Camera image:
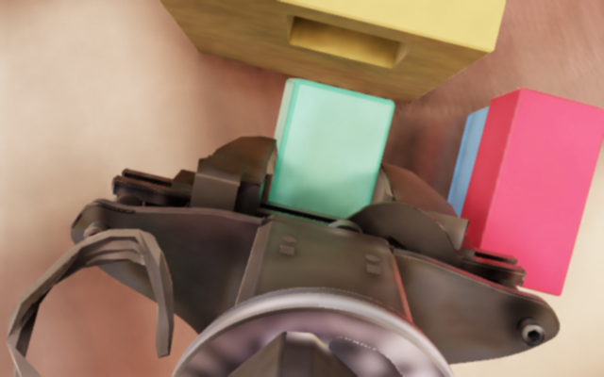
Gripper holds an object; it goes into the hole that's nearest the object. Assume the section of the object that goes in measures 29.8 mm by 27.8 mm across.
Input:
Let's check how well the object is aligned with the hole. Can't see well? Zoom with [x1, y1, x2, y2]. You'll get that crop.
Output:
[200, 0, 490, 290]
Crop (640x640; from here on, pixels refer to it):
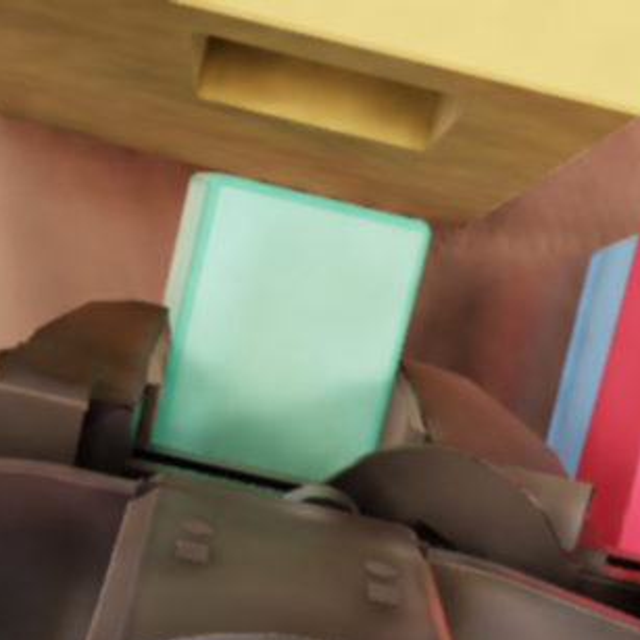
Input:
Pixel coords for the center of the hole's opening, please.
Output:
(320, 97)
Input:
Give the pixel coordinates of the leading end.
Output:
(305, 194)
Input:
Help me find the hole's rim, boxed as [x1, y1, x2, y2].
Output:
[190, 30, 475, 152]
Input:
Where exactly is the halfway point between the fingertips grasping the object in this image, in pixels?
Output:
(264, 404)
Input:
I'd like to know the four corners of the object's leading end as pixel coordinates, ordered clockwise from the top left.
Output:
(191, 168), (212, 170), (436, 224), (383, 214)
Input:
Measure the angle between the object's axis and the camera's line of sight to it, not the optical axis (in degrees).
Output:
89
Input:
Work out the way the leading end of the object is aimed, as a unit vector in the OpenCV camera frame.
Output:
[0.23, -0.96, -0.17]
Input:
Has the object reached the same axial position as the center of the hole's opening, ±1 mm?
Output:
No
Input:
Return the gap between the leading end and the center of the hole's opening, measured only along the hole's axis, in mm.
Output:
10.5
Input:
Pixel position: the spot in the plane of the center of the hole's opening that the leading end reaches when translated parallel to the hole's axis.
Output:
(323, 120)
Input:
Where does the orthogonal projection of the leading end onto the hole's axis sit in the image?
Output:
(301, 177)
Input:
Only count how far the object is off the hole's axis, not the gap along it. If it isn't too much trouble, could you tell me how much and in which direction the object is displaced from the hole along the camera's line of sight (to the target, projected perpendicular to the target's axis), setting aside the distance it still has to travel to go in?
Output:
11.4 mm away from the camera
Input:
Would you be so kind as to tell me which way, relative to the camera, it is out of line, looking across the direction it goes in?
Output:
Away from the camera
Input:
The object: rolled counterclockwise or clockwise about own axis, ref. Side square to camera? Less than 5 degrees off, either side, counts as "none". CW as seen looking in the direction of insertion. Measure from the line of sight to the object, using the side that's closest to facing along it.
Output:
Clockwise
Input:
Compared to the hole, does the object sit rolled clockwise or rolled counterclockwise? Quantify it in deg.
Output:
8 degrees clockwise
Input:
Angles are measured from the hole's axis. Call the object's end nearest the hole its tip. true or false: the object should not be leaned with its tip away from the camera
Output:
false
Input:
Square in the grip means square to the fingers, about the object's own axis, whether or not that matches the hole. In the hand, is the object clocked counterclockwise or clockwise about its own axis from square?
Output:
Clockwise
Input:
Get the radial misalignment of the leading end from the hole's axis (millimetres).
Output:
11.5
